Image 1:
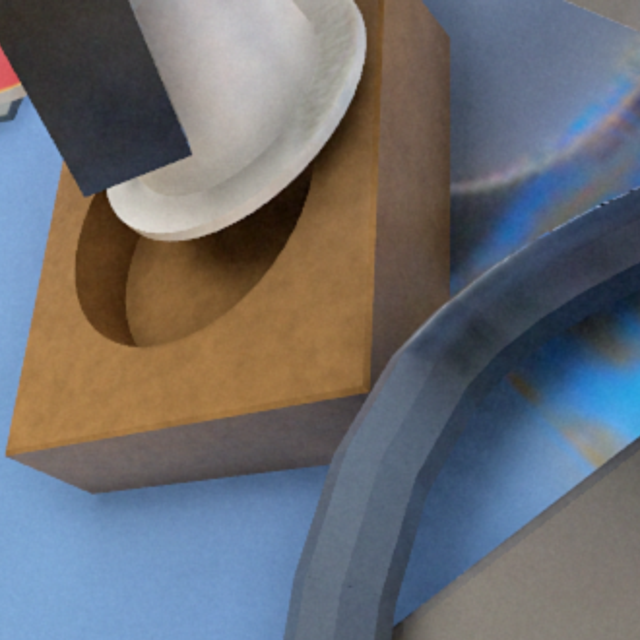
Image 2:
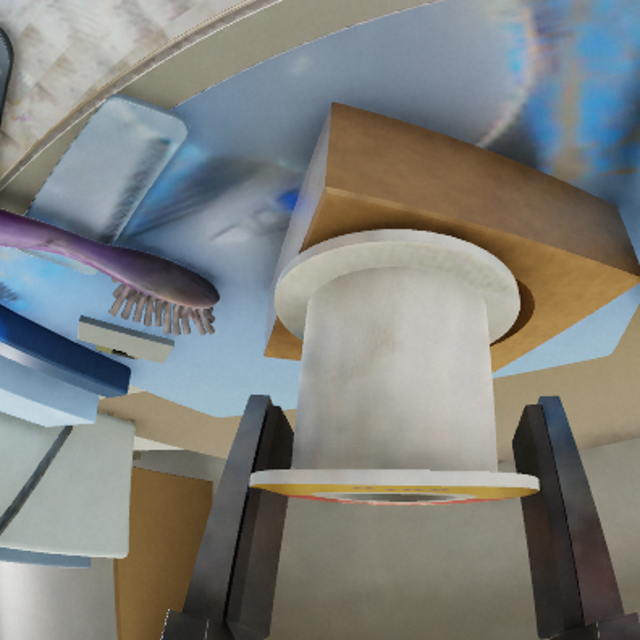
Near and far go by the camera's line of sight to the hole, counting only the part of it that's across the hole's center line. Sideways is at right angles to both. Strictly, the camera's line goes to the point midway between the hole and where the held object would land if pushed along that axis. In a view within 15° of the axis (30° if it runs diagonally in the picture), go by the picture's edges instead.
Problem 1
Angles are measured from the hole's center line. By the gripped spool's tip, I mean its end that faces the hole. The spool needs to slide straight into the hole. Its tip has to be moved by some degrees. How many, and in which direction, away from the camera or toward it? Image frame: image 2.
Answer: 2 degrees, toward the camera.
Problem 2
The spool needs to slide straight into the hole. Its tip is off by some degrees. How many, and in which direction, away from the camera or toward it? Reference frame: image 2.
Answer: 2 degrees, away from the camera.
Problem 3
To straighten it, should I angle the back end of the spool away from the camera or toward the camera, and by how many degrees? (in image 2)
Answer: Away from the camera, 2 degrees
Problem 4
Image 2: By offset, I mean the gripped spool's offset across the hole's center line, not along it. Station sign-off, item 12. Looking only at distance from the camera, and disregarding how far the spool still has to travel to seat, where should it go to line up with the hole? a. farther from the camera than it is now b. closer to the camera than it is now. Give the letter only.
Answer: a
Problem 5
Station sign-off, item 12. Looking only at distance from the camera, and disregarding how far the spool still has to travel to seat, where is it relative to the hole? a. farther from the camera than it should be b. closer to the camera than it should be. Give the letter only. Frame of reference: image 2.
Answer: b
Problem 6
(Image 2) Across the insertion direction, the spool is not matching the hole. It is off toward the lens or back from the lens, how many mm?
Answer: Toward the lens, 15 mm.
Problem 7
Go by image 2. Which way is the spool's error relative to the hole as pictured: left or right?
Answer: Left
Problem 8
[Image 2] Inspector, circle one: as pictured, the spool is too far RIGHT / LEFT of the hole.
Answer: Left
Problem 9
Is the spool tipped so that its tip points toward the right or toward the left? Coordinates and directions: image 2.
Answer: Its tip points toward the right.
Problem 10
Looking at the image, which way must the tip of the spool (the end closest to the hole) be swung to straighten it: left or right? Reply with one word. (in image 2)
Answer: left
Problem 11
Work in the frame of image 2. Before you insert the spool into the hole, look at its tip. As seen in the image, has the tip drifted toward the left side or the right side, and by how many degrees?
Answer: The right side, 4 degrees
